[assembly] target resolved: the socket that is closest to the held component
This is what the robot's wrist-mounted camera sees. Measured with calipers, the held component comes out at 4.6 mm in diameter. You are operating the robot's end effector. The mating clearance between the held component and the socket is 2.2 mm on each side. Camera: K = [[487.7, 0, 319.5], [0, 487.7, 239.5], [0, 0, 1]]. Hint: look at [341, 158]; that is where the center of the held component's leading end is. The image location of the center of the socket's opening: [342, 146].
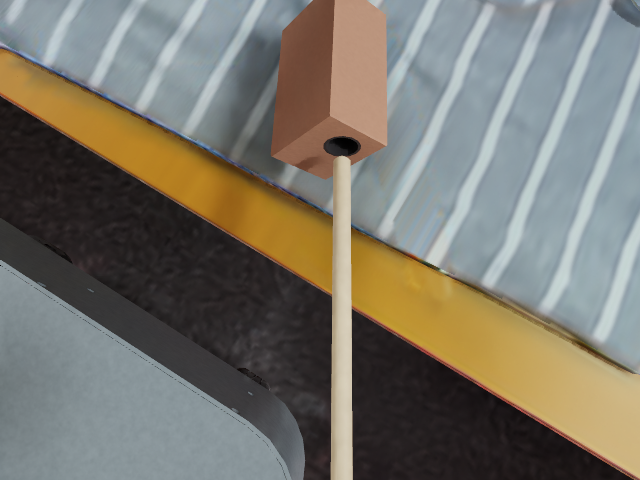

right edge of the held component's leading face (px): [350, 158]
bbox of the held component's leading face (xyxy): [333, 153, 350, 162]
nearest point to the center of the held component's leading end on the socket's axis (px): [341, 161]
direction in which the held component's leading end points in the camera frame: [0.02, -0.93, 0.38]
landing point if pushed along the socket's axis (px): [342, 143]
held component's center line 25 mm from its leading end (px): [341, 245]
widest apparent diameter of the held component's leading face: 17 px
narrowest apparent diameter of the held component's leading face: 9 px
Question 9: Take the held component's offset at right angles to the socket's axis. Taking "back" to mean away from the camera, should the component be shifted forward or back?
back
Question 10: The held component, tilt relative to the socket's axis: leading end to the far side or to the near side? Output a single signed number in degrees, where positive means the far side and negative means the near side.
0.6
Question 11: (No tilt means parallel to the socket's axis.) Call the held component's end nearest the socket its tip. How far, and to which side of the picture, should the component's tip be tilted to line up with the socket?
1.5° to the right
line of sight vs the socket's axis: 57.4 degrees
